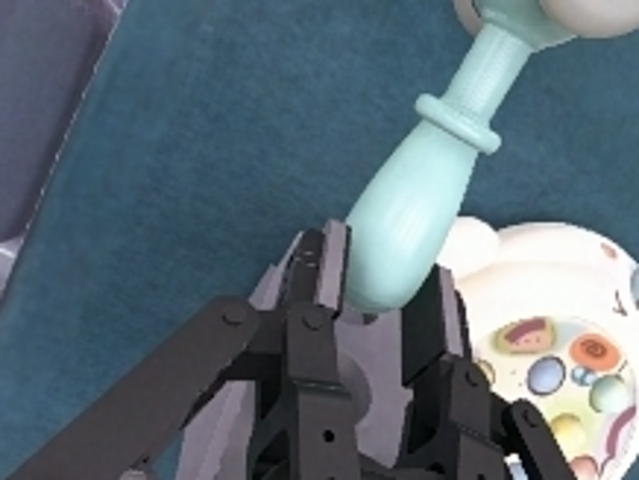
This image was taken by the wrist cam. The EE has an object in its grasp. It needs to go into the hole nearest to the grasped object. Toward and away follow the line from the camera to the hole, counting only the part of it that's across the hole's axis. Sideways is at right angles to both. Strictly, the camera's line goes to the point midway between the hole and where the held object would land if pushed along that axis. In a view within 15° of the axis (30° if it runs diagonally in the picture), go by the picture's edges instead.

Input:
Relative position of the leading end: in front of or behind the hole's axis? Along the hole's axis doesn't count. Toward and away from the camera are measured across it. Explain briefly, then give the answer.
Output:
Leading end at (353, 305), hole at (331, 384)
Gap along the axis ≈ 34.0 mm
Pushed straight in, it lands at (310, 356)
Its miss has a component of 6.3 px away from the viewer
Scale that way ≈ 2.02 px/mm
Offset = 6.3 / 2.02 = 3.1 mm
So: Behind
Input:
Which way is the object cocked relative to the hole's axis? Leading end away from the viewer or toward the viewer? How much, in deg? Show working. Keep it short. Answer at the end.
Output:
If it were straight, the object would be seen about 49° from end-on
It's seen about 67° from end-on
Its tail end leans 67 - 49 = 18° away from the viewer, so its leading end points toward the viewer
So: 18 degrees toward
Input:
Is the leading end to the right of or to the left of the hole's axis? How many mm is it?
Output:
13.0 mm left
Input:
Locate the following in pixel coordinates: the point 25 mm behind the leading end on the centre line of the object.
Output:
(389, 244)
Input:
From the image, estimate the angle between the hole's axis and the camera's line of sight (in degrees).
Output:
40
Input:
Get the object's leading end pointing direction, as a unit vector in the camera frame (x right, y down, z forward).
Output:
[-0.47, 0.81, 0.36]
